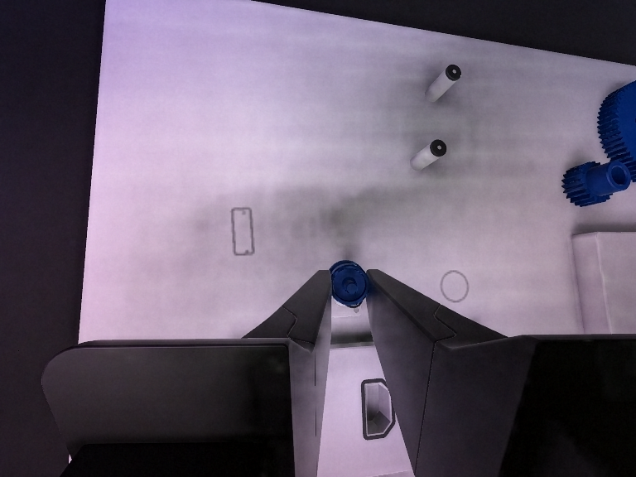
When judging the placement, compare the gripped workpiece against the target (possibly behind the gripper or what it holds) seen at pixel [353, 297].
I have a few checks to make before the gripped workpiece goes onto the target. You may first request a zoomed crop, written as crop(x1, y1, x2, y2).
crop(300, 220, 400, 320)
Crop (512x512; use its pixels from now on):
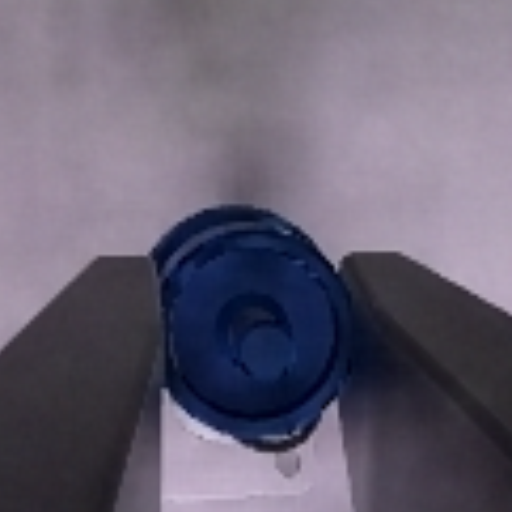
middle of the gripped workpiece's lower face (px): [234, 304]
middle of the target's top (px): [274, 397]
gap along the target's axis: 3.7 mm

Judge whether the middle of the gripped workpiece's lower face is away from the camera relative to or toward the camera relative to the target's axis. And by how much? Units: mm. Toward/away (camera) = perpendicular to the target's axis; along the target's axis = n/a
toward, 4.6 mm

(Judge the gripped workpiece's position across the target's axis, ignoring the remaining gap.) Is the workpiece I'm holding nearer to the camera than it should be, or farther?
It's nearer than it should be.

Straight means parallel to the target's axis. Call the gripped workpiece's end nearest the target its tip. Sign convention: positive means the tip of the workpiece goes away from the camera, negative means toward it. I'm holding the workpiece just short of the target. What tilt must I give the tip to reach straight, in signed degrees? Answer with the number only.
-12

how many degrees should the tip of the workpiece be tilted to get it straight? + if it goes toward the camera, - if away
+12°

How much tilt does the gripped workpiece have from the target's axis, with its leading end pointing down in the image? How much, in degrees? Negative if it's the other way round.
-9
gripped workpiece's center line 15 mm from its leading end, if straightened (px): [304, 301]
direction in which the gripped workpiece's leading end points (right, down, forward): [0.00, 0.00, 1.00]
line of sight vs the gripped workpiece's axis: 9°
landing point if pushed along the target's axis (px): [219, 305]

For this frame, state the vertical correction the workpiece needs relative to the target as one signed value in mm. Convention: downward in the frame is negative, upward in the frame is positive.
-6.7 mm
